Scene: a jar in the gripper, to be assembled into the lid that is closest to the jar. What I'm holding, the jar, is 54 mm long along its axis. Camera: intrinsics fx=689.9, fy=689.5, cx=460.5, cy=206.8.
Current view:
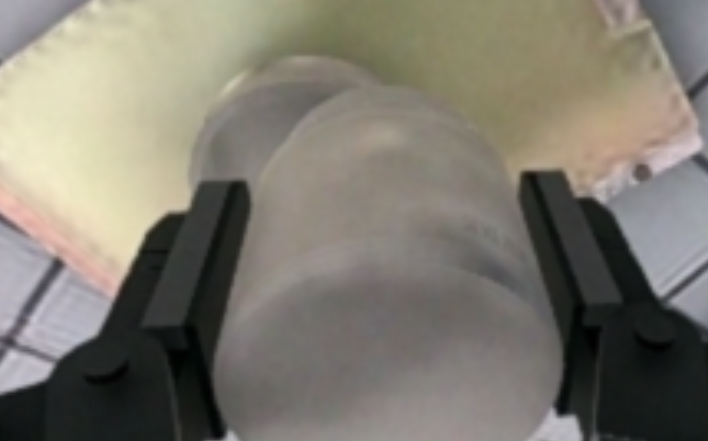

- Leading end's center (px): [386, 182]
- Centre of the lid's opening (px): [311, 189]
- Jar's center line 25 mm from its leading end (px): [389, 262]
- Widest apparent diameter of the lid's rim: 218 px
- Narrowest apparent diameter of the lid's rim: 177 px
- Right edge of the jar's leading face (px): [490, 188]
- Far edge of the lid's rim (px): [310, 271]
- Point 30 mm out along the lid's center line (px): [298, 288]
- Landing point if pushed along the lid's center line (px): [386, 176]
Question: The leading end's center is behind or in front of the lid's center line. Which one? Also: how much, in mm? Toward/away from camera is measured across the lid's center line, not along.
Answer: In front, 3.9 mm
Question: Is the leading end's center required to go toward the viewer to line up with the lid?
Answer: No
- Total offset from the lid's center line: 15.3 mm
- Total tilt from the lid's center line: 0°
